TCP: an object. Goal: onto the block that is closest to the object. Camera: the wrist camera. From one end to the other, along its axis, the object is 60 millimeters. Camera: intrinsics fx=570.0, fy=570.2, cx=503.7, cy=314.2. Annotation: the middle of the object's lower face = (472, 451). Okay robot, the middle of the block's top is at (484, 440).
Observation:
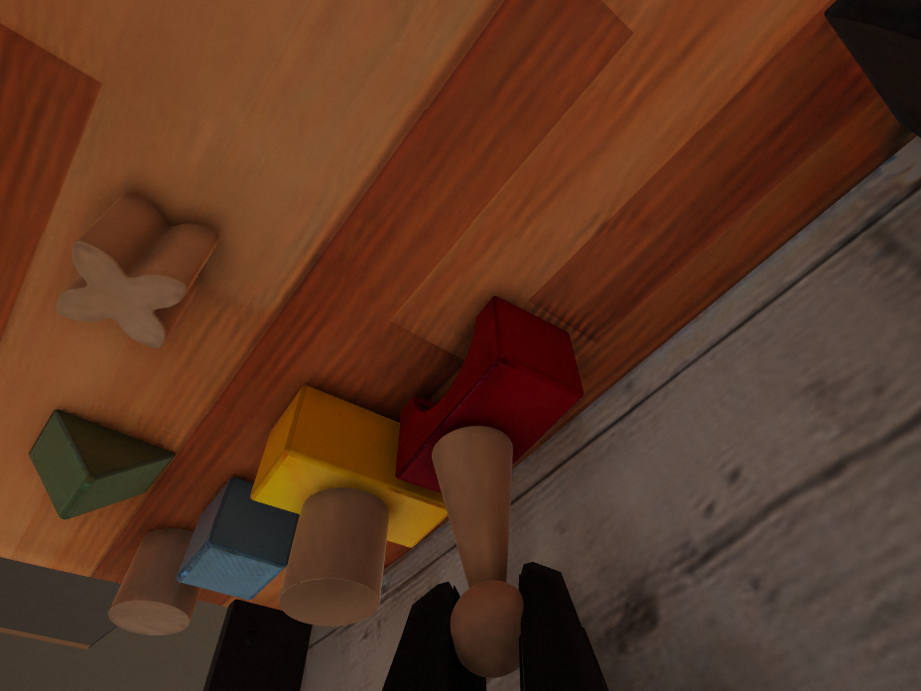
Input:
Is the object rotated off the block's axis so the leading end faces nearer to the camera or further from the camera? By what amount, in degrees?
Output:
nearer, 1°

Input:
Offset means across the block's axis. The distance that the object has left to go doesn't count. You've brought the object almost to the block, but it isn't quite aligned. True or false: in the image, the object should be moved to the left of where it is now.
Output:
False

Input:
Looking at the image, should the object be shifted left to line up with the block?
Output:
No

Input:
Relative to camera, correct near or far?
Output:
Near

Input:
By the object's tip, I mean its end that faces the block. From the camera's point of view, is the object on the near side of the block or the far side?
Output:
The far side.
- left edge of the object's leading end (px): (431, 456)
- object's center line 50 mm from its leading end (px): (492, 626)
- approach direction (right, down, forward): [-0.07, -0.62, 0.78]
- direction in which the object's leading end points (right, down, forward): [-0.14, -0.63, 0.76]
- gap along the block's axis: 2.3 mm
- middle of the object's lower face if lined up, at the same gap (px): (485, 446)
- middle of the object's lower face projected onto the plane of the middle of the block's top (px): (472, 445)
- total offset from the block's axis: 4.4 mm
